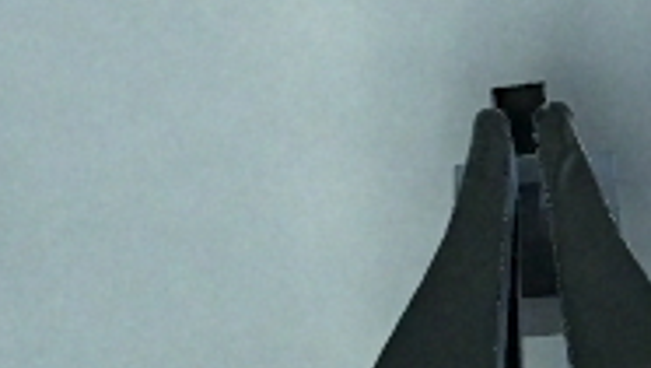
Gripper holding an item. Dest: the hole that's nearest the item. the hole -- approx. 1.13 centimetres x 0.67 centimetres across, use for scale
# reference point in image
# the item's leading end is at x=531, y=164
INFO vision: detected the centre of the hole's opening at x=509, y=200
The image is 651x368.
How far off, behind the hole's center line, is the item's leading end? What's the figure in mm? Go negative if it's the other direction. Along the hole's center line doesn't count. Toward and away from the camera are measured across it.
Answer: 3.2
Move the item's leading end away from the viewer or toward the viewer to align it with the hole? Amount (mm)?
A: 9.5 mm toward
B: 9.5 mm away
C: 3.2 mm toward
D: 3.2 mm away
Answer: C
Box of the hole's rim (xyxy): [480, 182, 540, 218]
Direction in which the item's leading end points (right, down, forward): [0.13, 0.56, 0.82]
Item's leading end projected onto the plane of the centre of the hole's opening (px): x=534, y=179
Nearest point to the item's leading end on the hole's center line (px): x=505, y=184
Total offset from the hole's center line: 6.4 mm
